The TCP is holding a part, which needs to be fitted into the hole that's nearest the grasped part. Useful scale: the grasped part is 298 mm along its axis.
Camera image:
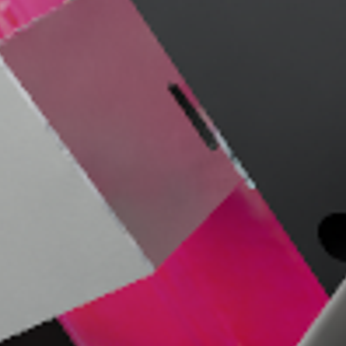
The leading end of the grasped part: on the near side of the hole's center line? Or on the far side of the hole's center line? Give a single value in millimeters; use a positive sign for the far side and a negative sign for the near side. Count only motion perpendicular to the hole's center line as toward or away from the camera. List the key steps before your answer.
Leading end at [229, 157], hole at [192, 115]
Gap along the axis ≈ 7.0 mm
Pushed straight in, it lands at [205, 168]
Its miss has a component of 9.4 px to the near side
Scale that way ≈ 4.01 px/mm
Offset = 9.4 / 4.01 = 2.3 mm
So: -2.3
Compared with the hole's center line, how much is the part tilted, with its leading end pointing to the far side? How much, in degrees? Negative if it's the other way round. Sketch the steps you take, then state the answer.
Leading end at [229, 157]
10 mm back along its center line: [262, 143]
If it were straight, that would be at [263, 140]
The difference has a component of 2.4 px to the near side
At about 3.91 px/mm, that's 2.4 / 3.91 = 0.6 mm
Its back end leans asin(0.6 / 10) = 3° that way, so its leading end points to the far side
So: 3
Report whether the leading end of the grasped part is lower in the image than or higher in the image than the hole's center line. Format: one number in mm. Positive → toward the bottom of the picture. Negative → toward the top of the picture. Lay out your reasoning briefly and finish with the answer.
Leading end at [229, 157], hole at [192, 115]
Gap along the axis ≈ 7.0 mm
Pushed straight in, it lands at [205, 168]
Its miss has a component of 53.4 px toward the bottom of the picture
Scale that way ≈ 4.88 px/mm
Offset = 53.4 / 4.88 = 10.9 mm
So: 10.9
